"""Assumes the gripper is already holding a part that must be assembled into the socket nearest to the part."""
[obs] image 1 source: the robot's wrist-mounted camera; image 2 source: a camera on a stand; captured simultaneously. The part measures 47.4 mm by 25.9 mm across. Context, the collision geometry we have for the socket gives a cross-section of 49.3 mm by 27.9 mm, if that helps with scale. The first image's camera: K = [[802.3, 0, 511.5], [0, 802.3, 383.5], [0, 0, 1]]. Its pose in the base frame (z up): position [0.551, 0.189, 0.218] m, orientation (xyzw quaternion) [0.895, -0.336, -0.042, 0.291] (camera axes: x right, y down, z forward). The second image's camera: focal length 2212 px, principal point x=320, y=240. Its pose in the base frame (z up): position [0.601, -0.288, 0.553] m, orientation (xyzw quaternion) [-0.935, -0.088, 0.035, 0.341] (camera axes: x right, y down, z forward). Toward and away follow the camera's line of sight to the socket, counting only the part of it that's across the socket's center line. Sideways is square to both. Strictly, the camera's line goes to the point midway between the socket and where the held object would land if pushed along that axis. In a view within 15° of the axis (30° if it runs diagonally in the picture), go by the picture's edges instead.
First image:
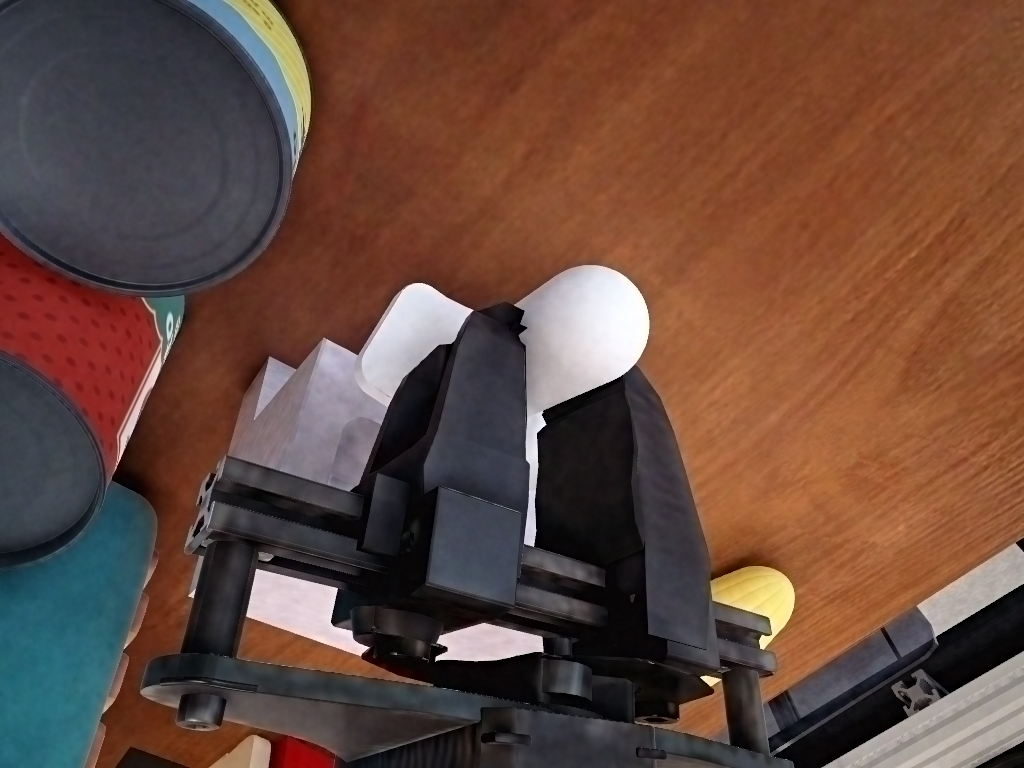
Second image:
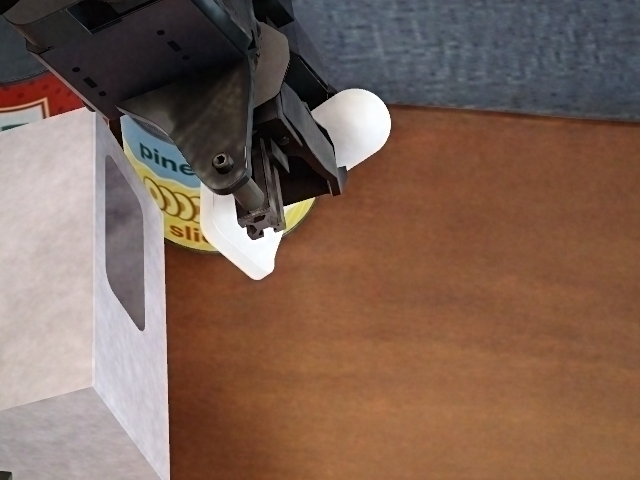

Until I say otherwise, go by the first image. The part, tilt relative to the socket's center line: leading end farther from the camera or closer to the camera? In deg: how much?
Farther, 20°

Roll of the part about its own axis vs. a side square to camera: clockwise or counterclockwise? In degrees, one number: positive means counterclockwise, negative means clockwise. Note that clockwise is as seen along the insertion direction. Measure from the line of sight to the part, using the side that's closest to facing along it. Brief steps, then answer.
Across its leading end, its midline runs from x=374, y=328 to x=554, y=451
Square to the camera, that would run from x=415, y=292 to x=519, y=492
So it's rolled about 31° counterclockwise
Final answer: 31

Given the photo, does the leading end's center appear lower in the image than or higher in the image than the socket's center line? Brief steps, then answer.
Leading end at x=468, y=392, socket at x=429, y=500
Gap along the axis ≈ 28.8 mm
Pushed straight in, it lands at x=398, y=452
Its miss has a component of 56.9 px up in the image
Scale that way ≈ 4.31 px/mm
Offset = 56.9 / 4.31 = 13.2 mm
Final answer: Higher

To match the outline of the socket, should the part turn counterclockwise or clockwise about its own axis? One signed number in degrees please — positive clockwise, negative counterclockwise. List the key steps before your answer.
Across its leading end, its midline runs from x=374, y=328 to x=554, y=451
Matched to the socket, that would run from x=366, y=343 to x=560, y=436
So it's rolled about 9° clockwise
Final answer: -9

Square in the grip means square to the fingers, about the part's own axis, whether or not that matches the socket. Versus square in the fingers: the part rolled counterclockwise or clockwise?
Clockwise

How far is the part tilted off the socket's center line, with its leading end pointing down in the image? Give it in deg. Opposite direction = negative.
-7
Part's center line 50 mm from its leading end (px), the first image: x=602, y=322
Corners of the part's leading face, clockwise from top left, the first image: x=403, y=280, x=576, y=403, x=531, y=503, x=342, y=379
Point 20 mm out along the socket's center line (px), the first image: x=479, y=463
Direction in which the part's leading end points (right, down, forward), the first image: [-0.47, 0.23, 0.85]
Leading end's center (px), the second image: x=230, y=207
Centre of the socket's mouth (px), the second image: x=125, y=242
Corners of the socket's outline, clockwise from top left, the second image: x=105, y=146, x=143, y=206, x=145, y=339, x=105, y=281
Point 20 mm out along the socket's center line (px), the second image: x=191, y=223
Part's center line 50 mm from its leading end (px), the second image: x=365, y=113
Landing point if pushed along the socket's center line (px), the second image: x=136, y=233
